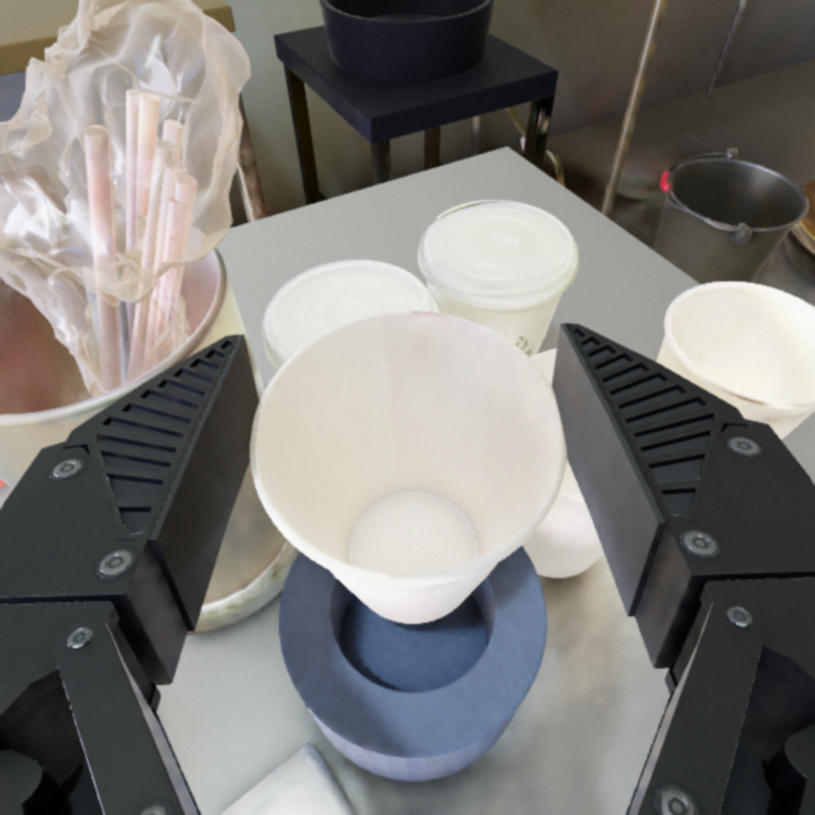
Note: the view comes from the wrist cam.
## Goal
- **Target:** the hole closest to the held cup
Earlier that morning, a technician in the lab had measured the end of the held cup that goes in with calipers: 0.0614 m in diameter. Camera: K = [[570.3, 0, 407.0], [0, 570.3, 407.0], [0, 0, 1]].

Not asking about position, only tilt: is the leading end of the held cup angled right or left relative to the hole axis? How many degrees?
1° right
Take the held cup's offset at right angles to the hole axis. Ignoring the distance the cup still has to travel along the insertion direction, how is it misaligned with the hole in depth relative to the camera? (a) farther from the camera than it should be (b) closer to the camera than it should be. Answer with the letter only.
a
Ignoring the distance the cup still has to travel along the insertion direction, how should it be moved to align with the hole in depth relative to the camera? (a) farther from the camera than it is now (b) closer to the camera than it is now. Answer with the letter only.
b
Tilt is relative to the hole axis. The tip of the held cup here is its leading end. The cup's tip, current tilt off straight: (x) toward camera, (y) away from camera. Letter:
y
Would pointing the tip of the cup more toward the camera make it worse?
No
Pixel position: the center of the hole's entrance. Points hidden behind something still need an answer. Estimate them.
(412, 603)
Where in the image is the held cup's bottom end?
(412, 555)
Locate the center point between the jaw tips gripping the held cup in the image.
(403, 354)
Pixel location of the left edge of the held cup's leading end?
(347, 556)
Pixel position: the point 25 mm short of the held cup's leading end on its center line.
(412, 533)
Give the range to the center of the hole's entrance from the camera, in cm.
23.2 cm
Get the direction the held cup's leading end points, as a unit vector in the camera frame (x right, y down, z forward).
[0.02, 0.55, 0.84]
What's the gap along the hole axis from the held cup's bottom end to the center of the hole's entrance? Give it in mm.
4 mm
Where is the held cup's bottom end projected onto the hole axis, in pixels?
(412, 598)
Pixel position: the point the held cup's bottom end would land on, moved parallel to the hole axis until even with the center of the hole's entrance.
(412, 560)
